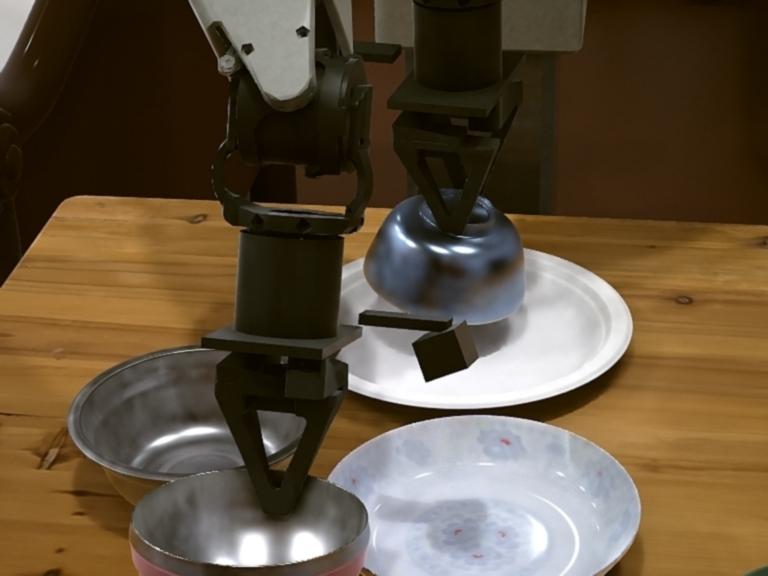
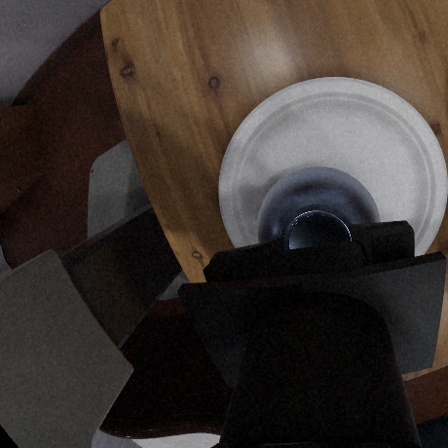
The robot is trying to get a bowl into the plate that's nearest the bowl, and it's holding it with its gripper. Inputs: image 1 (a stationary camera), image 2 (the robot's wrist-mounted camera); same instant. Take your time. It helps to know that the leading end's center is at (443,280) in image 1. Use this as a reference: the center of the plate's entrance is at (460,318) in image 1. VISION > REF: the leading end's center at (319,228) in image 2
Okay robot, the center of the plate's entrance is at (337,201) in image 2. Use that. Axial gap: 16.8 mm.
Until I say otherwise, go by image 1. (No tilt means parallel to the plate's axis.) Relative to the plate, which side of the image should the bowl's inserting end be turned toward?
Right

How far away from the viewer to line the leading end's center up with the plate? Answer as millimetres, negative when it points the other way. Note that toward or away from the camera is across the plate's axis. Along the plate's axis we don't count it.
-25

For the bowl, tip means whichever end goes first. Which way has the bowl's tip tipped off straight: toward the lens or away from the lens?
Away from the lens, by 3°.
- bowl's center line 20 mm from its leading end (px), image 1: (449,256)
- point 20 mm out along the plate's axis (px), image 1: (460,293)
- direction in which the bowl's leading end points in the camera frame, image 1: [-0.17, 0.84, 0.52]
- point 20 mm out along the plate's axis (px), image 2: (338,207)
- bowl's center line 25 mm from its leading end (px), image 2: (318,234)
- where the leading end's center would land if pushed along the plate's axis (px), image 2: (318,221)
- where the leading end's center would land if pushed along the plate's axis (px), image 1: (444,301)
